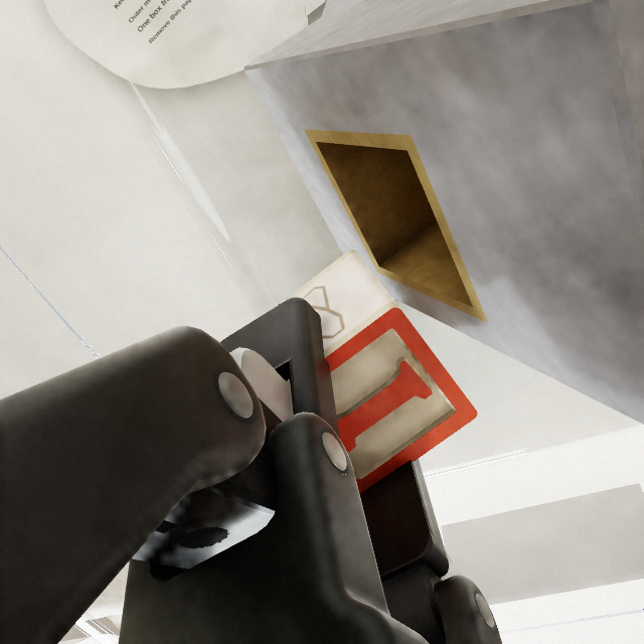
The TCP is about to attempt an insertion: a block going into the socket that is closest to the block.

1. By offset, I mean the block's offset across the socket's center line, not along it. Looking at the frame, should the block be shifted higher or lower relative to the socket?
Higher

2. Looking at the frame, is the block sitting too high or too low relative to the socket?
Too low

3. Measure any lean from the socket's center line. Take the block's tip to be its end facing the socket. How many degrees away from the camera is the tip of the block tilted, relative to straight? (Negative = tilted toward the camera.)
-17°

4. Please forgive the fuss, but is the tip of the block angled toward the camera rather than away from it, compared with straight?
Yes

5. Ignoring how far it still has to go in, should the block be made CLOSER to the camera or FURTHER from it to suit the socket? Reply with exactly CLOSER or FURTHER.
CLOSER
